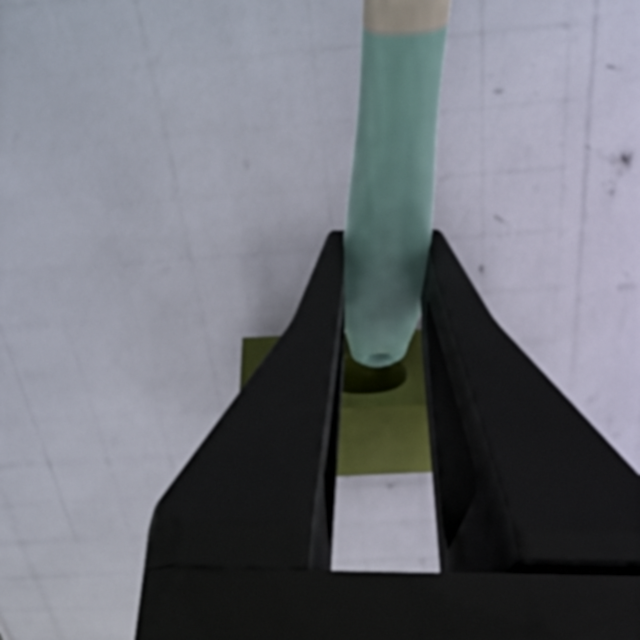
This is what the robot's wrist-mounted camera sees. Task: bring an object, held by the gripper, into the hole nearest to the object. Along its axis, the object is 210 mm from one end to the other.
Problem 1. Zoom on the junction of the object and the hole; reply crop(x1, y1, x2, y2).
crop(160, 140, 480, 460)
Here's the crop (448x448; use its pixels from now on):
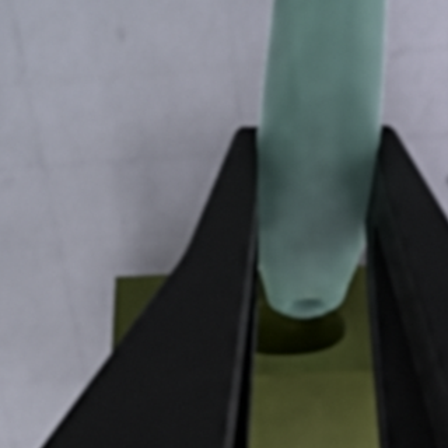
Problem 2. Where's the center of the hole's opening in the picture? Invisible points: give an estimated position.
(288, 328)
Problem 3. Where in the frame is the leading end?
(304, 310)
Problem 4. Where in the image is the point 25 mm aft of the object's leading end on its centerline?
(309, 249)
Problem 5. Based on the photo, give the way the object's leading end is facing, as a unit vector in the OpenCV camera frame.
[0.04, 0.48, 0.88]
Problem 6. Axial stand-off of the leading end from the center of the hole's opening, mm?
3.6 mm
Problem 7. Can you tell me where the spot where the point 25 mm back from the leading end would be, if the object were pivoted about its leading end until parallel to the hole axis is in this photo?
(309, 229)
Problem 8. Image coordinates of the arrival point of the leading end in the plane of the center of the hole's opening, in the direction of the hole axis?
(303, 320)
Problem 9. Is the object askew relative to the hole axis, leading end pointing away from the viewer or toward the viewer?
Away
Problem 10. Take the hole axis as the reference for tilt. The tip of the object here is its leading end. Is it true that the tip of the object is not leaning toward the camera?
Yes
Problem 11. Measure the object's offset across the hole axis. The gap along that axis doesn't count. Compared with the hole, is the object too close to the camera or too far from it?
Too far
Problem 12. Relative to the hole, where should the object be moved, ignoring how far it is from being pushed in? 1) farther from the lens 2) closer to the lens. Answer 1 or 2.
2
